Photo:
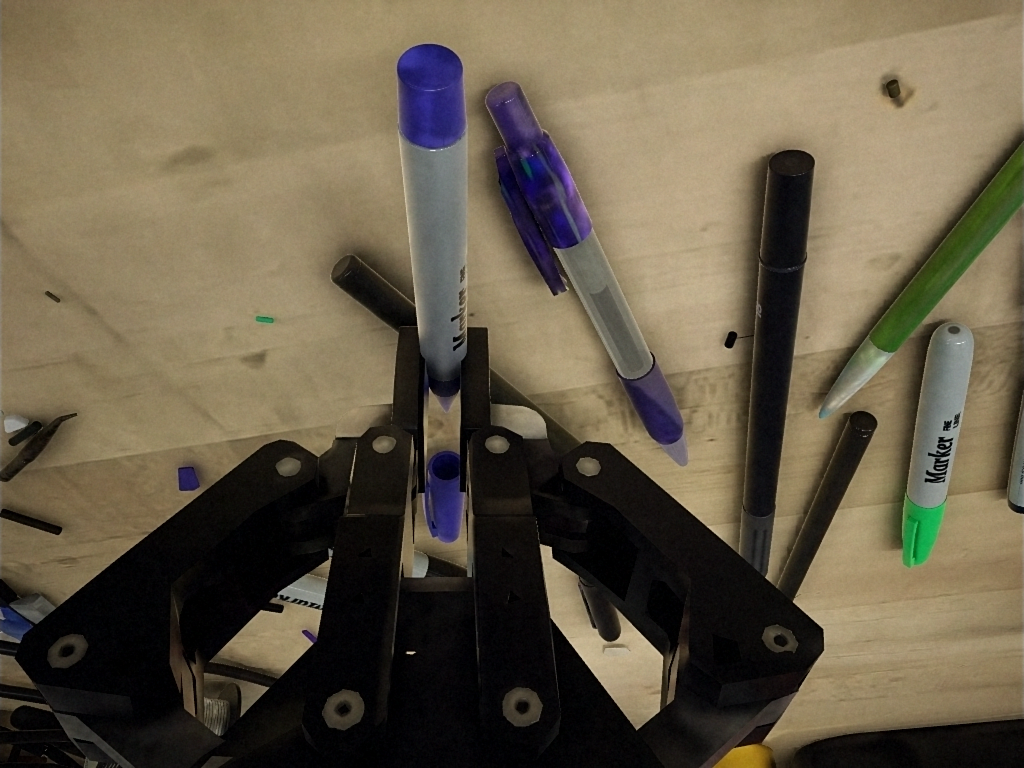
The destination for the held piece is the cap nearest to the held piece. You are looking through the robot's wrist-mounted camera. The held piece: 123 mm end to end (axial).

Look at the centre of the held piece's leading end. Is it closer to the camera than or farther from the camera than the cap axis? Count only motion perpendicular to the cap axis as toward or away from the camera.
farther

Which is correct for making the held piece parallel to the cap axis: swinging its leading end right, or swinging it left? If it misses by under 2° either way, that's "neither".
neither

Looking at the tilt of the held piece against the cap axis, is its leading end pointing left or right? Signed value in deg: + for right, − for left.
0.7

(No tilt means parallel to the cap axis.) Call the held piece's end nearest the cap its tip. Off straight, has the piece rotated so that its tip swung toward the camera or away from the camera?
Away from the camera

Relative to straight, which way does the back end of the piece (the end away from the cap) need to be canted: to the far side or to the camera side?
Far side
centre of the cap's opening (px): [446, 467]
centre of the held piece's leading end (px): [446, 411]
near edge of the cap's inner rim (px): [447, 480]
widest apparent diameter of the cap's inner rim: 30 px
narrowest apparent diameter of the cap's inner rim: 26 px
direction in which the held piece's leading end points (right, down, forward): [-0.06, 0.42, 0.90]
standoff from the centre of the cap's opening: 28.8 mm
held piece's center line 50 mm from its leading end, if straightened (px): [444, 293]
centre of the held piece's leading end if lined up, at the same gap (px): [445, 417]
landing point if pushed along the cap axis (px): [447, 461]
